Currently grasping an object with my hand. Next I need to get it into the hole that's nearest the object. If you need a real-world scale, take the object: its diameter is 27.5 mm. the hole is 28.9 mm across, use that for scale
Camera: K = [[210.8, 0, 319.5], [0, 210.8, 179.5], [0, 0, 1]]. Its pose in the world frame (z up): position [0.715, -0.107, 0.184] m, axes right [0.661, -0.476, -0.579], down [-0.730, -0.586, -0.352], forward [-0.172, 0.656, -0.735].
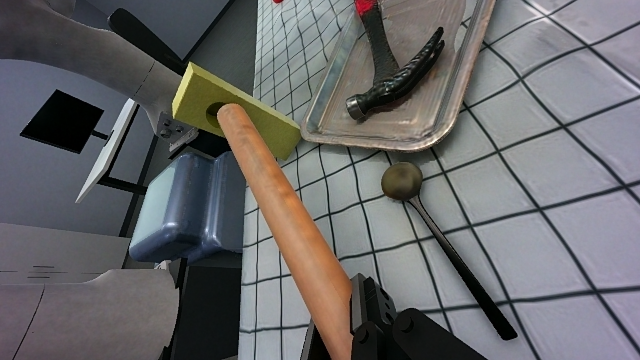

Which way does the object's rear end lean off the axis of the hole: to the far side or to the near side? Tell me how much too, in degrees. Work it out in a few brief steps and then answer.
Leading end at (231, 115)
50 mm back along its center line: (248, 146)
If it were straight, that would be at (243, 138)
The difference has a component of 9.6 px to the far side
At about 1.05 px/mm, that's 9.6 / 1.05 = 9.1 mm
Its rear end leans asin(9.1 / 50) = 10° that way, so its leading end points to the near side
So: Far side, 10°
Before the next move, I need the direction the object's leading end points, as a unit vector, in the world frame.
[0.08, 0.98, 0.16]
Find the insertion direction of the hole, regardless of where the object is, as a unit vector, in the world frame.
[0.00, 1.00, 0.00]
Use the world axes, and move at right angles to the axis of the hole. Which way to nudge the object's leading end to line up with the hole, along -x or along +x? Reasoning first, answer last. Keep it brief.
Move right ≈ -9.4 mm, along [0.84, 0.00, -0.55]
Move to the far side ≈ 4.7 mm, along [-0.55, 0.00, -0.84]
x: -9.4 × 0.84 + 4.7 × -0.55 = -10.5 mm
So: -x
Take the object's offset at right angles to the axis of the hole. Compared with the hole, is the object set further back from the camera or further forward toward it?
Further forward
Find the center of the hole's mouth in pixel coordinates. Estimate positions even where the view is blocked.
(221, 115)
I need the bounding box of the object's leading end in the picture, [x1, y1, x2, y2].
[216, 102, 245, 127]
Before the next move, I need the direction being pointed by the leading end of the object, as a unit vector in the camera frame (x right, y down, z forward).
[-0.51, -0.69, 0.51]
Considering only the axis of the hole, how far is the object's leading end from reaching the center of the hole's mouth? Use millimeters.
Hard to tell from this far: probably 9 to 36 mm. A closer look would settle it.
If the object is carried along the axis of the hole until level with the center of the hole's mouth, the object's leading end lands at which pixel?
(228, 108)
